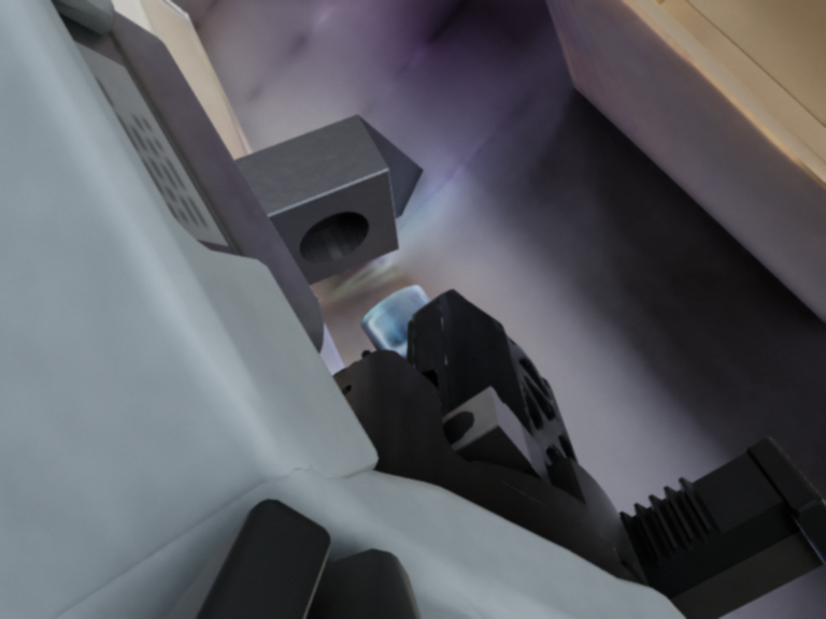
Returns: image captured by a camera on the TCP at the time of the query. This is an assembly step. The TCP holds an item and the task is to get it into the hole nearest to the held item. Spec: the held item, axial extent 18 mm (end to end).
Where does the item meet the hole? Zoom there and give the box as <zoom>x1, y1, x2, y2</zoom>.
<zoom>260, 130, 480, 350</zoom>
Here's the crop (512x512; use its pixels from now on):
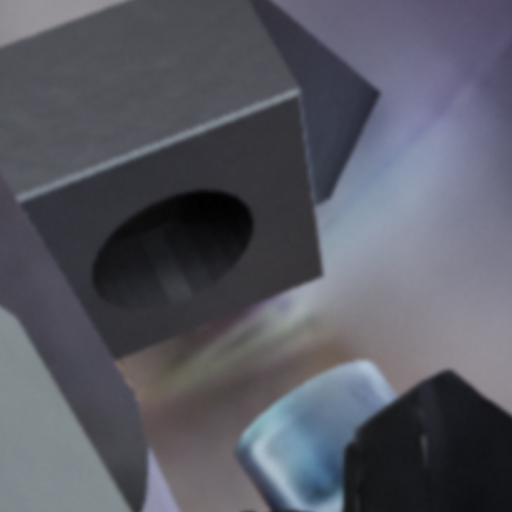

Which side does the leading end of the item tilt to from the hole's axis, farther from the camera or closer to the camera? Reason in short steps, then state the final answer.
If it were straight, the item would be seen about 61° from end-on
It's seen about 73° from end-on
Its tail end leans 73 - 61 = 12° farther from the camera, so its leading end points closer to the camera
Answer: closer

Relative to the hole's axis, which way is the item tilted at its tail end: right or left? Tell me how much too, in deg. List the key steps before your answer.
Leading end at (304, 411)
10 mm back along its center line: (358, 488)
If it were straight, that would be at (343, 488)
The difference has a component of 13.1 px right
At about 9.91 px/mm, that's 13.1 / 9.91 = 1.3 mm
Its tail end leans asin(1.3 / 10) = 7° that way, so its leading end points left
Answer: 7° right

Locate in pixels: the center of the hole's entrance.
(173, 252)

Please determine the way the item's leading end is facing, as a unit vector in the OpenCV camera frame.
[-0.56, -0.78, 0.28]

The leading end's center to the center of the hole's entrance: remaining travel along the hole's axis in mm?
25.7 mm

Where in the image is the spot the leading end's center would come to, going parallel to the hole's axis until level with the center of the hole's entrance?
(211, 231)

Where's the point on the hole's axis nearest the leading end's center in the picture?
(263, 433)

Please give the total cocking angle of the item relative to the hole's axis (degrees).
14
